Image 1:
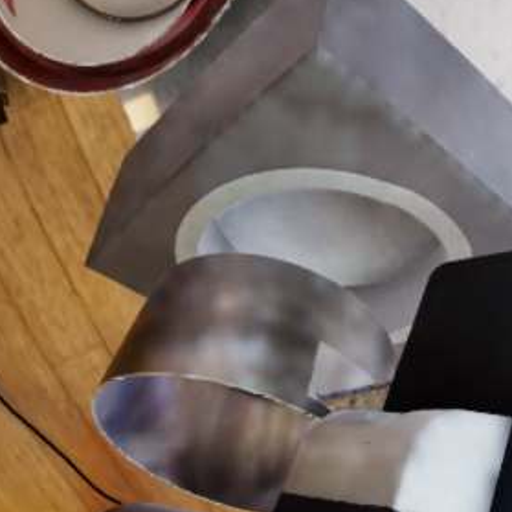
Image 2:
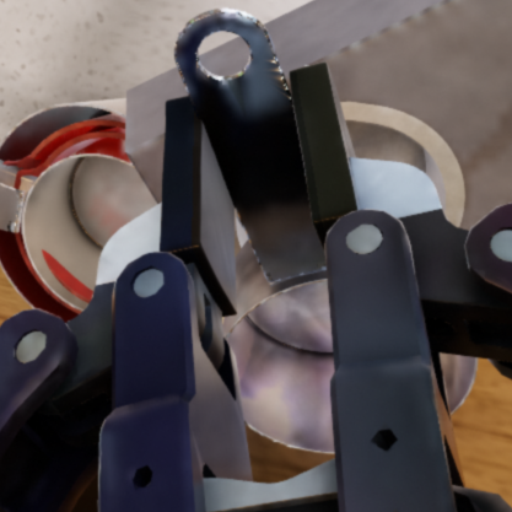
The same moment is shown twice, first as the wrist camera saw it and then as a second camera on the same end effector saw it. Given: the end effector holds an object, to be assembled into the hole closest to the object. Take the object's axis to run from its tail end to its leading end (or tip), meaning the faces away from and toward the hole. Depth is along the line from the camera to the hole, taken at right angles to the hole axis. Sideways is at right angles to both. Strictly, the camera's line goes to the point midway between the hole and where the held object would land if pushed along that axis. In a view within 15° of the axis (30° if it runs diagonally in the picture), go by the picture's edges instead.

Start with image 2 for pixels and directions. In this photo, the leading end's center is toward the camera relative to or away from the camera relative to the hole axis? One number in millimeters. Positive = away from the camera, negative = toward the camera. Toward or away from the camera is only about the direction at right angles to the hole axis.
5.6
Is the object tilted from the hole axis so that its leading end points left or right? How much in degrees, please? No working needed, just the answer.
8° right
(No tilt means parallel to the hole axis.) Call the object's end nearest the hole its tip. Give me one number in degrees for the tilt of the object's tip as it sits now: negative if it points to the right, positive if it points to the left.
-8°
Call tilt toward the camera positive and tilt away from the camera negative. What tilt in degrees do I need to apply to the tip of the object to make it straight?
-3°
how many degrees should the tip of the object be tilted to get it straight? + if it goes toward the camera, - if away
-3°
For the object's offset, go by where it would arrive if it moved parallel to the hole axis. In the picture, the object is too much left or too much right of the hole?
Too much left
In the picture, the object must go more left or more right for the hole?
More right
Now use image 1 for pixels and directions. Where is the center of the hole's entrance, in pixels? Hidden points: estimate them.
(323, 274)
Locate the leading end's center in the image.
(271, 337)
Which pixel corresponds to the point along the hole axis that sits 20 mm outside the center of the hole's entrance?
(315, 355)
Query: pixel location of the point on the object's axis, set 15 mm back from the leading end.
(251, 401)
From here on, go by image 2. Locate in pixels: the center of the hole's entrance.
(341, 214)
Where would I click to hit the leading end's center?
(334, 282)
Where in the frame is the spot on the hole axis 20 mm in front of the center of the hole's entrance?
(359, 261)
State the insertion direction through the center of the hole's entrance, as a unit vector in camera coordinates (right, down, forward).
[-0.07, -0.41, 0.91]
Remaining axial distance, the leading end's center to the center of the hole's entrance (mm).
17.5 mm
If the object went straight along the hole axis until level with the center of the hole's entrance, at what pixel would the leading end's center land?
(319, 240)
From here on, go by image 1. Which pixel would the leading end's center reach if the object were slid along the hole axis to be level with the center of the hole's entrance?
(281, 266)
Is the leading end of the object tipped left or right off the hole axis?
Right
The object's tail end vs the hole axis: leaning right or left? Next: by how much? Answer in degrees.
8° left
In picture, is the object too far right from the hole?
No
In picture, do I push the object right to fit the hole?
Yes
